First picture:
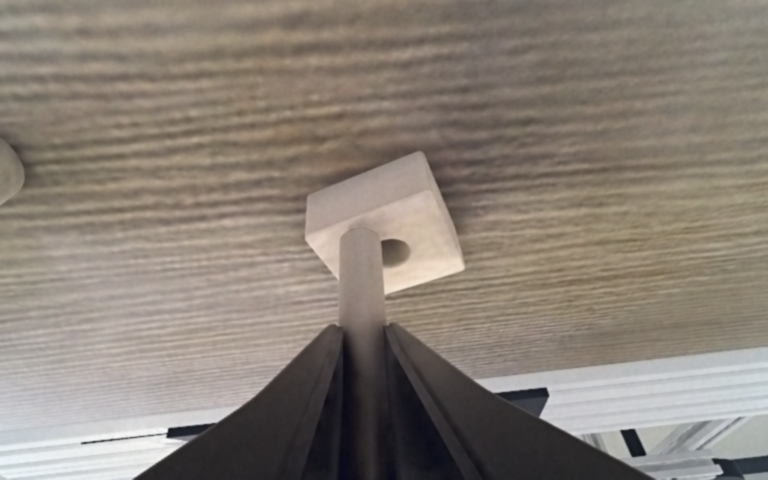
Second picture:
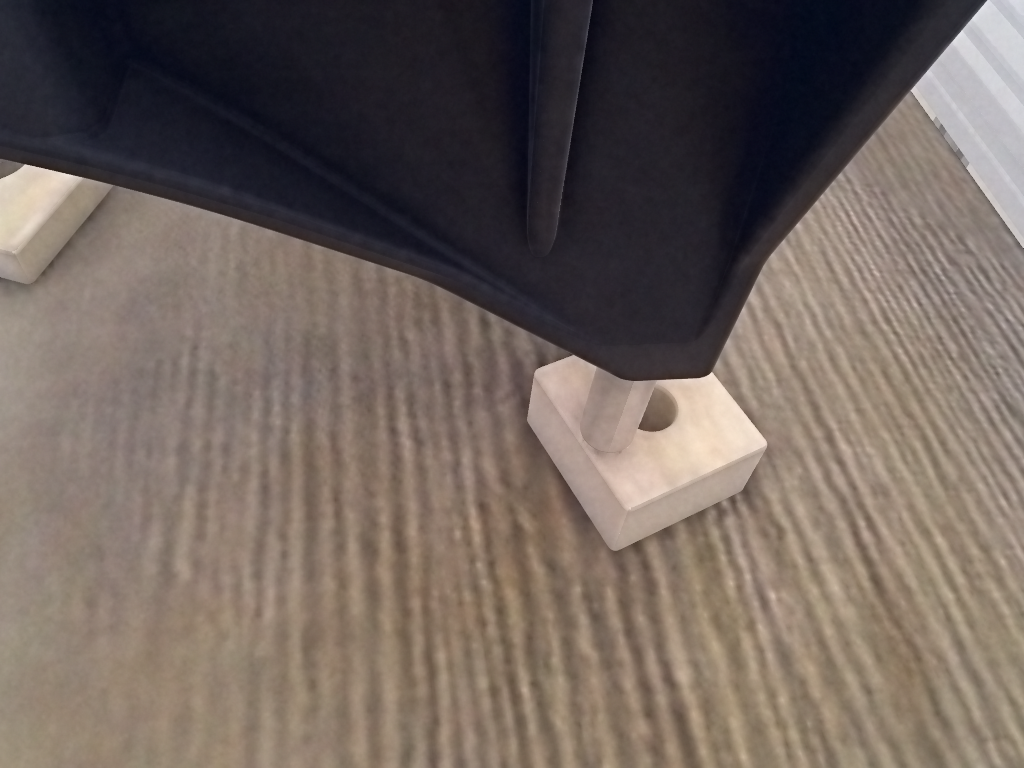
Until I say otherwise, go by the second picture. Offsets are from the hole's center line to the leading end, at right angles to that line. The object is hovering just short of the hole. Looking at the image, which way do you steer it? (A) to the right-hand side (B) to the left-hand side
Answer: A
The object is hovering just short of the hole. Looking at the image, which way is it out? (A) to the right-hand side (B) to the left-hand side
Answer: B
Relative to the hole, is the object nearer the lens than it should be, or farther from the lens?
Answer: Nearer
